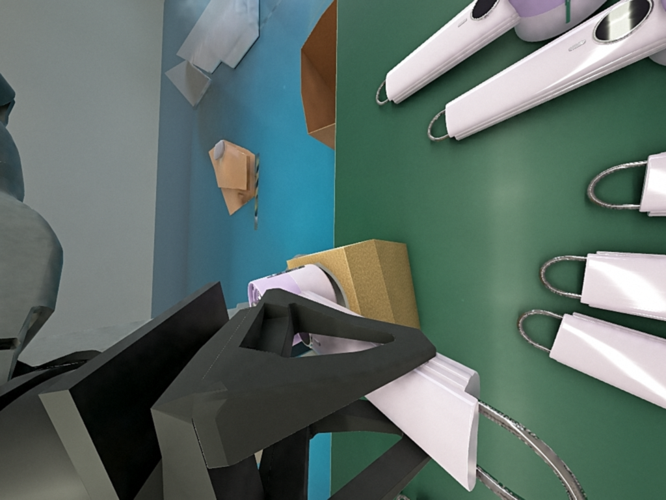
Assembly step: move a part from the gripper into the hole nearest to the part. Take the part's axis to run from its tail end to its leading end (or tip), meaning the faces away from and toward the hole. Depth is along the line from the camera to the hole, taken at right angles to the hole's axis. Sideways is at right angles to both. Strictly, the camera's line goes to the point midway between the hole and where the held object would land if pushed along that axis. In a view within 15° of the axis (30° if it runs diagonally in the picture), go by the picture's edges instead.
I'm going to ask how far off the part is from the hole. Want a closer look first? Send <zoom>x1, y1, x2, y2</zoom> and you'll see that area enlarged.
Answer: <zoom>230, 200, 390, 360</zoom>
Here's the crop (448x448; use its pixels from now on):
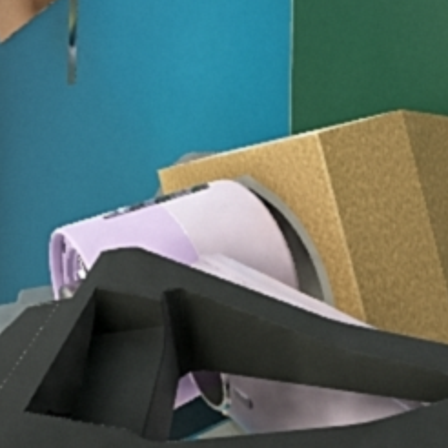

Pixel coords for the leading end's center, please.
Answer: (246, 263)

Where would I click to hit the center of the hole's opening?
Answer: (261, 281)

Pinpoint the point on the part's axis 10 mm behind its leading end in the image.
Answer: (223, 272)

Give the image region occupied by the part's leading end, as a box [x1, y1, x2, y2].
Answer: [202, 178, 302, 347]

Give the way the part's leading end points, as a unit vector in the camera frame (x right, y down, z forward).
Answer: [0.78, -0.22, 0.58]

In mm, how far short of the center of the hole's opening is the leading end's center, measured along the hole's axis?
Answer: 4.4 mm

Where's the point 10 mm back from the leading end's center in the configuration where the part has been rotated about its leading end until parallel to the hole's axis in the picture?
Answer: (223, 273)

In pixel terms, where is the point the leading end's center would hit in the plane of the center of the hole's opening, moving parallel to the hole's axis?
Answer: (256, 258)

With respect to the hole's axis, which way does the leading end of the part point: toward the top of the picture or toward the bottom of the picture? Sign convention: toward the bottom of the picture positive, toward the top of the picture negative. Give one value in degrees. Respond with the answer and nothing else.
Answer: 0.7

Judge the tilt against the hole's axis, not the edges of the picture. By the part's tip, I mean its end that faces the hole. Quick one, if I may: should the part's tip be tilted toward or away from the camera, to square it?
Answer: Away

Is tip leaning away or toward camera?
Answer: toward

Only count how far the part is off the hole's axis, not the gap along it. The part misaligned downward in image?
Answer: No

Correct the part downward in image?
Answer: Yes
